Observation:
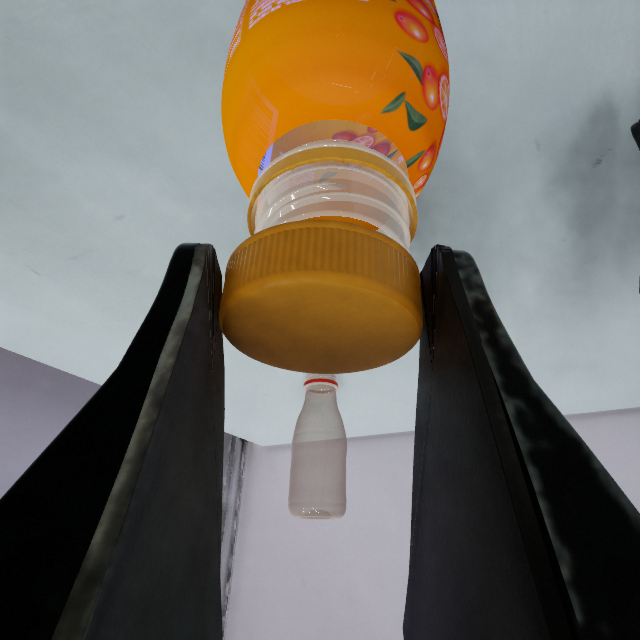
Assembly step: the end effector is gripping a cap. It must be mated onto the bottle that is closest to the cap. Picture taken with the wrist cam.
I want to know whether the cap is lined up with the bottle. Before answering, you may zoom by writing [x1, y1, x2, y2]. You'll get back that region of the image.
[190, 60, 500, 370]
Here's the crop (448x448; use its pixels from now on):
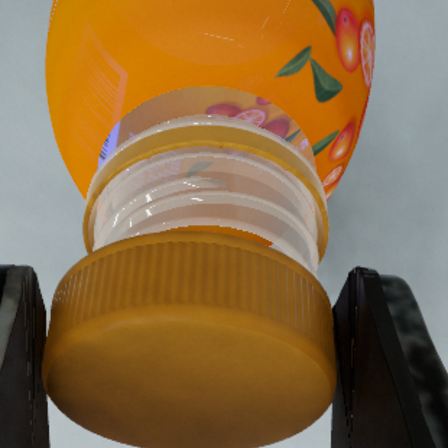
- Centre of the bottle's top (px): (204, 299)
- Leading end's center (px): (191, 328)
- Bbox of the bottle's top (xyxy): [95, 218, 313, 357]
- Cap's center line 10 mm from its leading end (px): (188, 389)
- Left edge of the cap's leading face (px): (54, 324)
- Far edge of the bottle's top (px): (202, 358)
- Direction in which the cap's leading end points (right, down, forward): [0.04, -0.87, 0.50]
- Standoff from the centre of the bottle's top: 7 mm
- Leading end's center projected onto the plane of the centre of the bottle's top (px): (192, 290)
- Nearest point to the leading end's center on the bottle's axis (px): (203, 337)

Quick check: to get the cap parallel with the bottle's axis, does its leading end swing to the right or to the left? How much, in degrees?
1° left

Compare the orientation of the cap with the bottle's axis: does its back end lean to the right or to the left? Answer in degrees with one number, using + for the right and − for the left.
-1

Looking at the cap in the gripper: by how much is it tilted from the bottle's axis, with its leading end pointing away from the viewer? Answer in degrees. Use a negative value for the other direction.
-1

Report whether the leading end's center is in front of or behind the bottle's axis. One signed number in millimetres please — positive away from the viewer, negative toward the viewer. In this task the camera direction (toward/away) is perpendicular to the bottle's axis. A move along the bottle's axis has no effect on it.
-2

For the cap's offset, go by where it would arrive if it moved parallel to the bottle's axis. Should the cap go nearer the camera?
No
